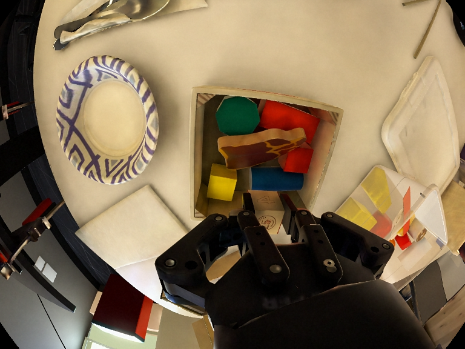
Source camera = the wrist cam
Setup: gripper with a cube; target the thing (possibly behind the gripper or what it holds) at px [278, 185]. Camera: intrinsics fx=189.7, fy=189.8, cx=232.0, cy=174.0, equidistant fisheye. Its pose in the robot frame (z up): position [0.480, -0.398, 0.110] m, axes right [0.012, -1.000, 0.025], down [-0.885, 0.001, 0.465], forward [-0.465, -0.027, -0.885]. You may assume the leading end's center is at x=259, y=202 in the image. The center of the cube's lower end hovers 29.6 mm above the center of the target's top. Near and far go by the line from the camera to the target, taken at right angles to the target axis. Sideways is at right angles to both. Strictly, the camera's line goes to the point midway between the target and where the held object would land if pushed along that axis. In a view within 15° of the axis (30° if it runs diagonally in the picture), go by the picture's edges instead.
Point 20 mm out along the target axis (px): x=283, y=195
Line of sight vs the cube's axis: 39 degrees
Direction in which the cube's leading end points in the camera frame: [-0.04, -0.49, 0.87]
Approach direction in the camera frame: [-0.02, -0.47, 0.88]
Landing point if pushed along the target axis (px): x=255, y=186

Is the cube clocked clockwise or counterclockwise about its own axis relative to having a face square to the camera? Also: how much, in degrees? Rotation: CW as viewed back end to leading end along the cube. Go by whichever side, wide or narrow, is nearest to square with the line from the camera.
22 degrees clockwise

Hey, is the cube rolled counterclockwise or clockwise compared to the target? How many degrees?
6 degrees clockwise

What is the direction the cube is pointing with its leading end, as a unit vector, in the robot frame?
[0.02, 0.02, -1.00]

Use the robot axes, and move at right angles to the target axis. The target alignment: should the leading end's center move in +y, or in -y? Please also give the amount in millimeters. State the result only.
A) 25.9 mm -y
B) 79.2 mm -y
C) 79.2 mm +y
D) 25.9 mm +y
A

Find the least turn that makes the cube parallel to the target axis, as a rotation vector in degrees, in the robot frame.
[-1, 1, 0]
